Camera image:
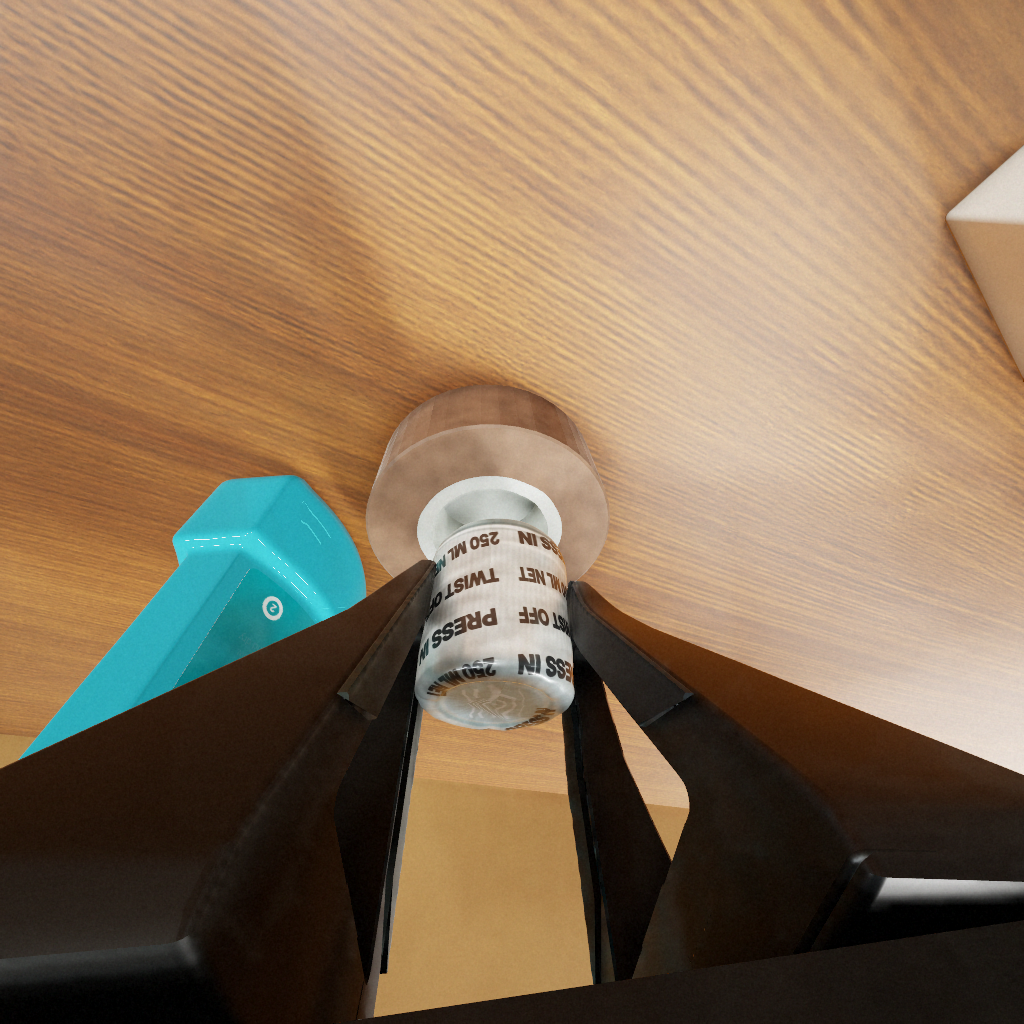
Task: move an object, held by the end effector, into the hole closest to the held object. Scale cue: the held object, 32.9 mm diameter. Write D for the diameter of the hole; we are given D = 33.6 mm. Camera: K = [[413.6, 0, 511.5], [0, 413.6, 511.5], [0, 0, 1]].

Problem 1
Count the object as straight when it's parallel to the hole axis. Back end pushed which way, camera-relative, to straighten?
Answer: Toward the camera.

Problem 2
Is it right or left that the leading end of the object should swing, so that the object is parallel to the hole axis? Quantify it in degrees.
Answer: Left, 3°

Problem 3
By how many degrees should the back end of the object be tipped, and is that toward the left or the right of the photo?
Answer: 3°, toward the right.

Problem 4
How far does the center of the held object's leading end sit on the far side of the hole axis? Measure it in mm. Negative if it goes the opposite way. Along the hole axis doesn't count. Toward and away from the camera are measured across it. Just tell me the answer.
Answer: -5.2

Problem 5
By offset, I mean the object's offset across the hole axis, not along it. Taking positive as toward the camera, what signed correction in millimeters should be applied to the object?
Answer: -5.2 mm
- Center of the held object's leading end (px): [499, 558]
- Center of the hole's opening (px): [490, 535]
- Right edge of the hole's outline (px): [548, 533]
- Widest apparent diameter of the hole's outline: 116 px
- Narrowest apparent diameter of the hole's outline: 86 px
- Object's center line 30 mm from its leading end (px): [495, 672]
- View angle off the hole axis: 42°
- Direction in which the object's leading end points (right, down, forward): [0.00, -0.70, 0.72]
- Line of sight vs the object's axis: 51°
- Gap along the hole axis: 14.9 mm
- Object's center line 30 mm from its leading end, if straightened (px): [504, 665]
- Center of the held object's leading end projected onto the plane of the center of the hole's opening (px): [497, 521]
